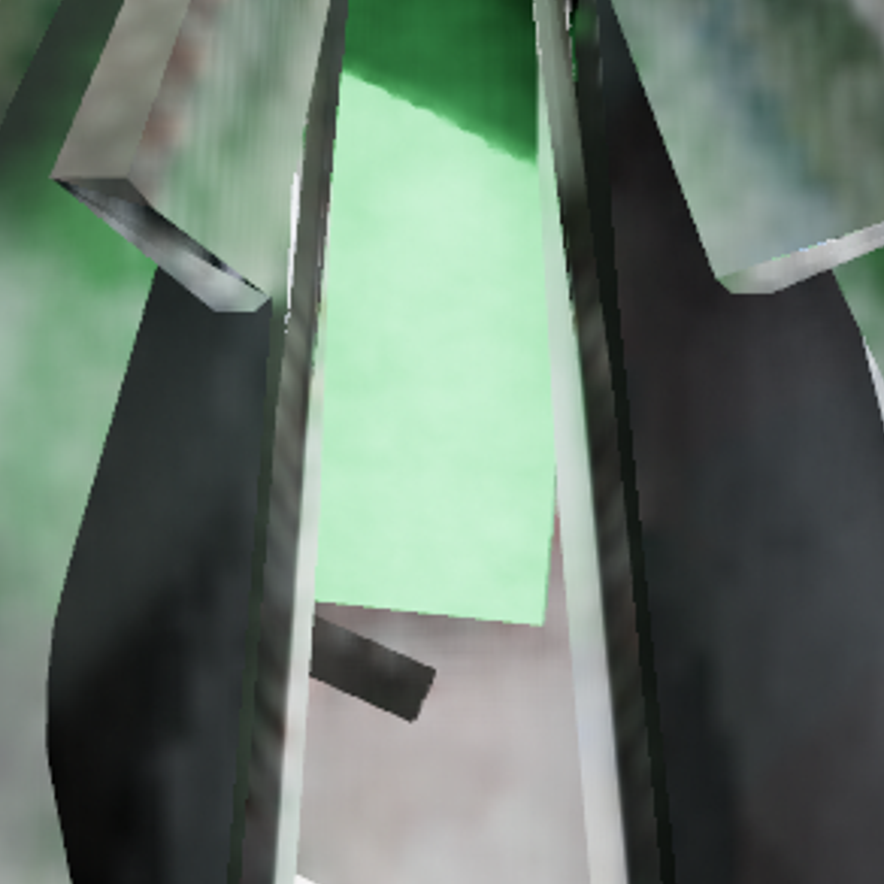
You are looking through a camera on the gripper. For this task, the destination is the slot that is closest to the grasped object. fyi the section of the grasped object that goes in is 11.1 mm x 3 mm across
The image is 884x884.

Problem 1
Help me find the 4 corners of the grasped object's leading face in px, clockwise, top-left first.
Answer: (318, 555), (548, 577), (544, 627), (310, 604)

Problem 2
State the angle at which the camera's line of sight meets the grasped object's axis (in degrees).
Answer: 38.7°

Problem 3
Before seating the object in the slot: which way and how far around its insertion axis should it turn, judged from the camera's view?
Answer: clockwise 13.3°

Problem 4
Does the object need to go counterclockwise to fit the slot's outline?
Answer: No

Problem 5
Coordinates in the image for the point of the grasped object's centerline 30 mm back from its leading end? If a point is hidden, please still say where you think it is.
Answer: (443, 99)

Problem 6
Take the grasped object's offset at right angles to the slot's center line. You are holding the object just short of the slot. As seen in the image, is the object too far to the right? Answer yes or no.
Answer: Yes

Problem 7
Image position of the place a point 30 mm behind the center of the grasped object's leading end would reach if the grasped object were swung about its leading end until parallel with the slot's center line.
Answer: (618, 136)

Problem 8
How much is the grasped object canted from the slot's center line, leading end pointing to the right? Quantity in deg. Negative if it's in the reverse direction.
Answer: +13.0

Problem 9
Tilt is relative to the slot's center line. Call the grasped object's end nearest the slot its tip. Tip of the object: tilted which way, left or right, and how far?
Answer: 13.0° to the right

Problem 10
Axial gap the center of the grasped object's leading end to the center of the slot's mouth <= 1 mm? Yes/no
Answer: no

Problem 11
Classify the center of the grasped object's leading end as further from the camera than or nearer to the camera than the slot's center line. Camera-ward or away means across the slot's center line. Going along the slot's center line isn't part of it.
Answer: nearer

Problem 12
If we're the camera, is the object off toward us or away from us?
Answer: toward us

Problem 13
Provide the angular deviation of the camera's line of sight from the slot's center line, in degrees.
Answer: 36.3°

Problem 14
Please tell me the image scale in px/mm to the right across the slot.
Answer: 19.8

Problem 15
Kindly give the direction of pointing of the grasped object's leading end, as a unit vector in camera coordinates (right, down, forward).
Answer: [0.04, 0.73, 0.69]

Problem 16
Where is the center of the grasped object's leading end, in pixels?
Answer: (429, 591)

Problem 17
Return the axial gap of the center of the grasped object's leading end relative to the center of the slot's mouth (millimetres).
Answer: 9.6 mm

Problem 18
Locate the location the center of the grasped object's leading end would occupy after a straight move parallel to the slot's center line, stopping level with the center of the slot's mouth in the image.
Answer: (383, 701)

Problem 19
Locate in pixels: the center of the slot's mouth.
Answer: (320, 649)
